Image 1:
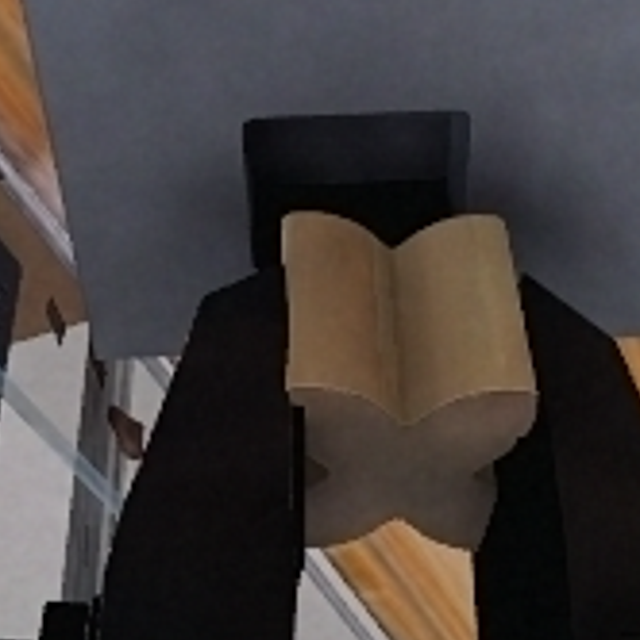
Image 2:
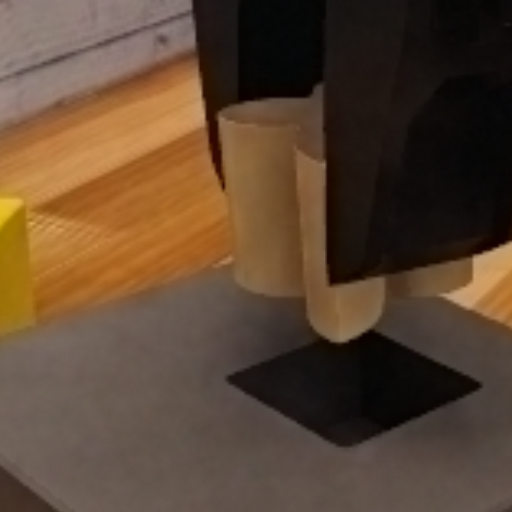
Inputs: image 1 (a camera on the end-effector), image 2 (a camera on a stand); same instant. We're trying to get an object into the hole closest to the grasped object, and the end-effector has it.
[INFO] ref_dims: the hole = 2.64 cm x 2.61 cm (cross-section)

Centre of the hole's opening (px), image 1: [356, 195]
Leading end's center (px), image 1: [387, 294]
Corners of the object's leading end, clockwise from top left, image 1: [282, 209], [507, 213], [483, 370], [278, 367]
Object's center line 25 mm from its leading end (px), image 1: [401, 471]
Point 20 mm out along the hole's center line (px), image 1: [368, 327]
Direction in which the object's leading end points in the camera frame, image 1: [0.00, -0.59, 0.81]
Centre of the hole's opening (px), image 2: [353, 382]
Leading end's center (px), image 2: [352, 281]
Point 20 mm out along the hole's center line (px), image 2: [353, 248]
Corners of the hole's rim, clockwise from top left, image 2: [219, 378], [360, 324], [487, 385], [344, 450]
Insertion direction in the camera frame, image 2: [0.00, 0.94, 0.35]
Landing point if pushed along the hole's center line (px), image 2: [352, 370]
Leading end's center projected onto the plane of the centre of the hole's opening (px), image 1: [378, 207]

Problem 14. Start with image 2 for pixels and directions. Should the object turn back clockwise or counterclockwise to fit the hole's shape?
counterclockwise

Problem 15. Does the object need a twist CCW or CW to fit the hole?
It needs a 3° twist CCW.

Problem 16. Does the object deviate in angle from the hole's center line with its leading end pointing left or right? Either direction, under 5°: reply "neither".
neither

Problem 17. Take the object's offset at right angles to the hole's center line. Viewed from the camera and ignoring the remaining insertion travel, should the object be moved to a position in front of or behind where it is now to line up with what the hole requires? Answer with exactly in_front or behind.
in_front

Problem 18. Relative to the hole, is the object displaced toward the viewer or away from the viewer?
Away from the viewer

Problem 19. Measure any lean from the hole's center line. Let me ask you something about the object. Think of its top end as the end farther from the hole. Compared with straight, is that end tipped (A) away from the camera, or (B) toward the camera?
B

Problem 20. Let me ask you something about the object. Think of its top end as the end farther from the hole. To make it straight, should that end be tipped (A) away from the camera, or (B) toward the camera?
A

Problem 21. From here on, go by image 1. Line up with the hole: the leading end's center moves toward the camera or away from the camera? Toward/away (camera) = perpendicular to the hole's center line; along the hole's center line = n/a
Toward
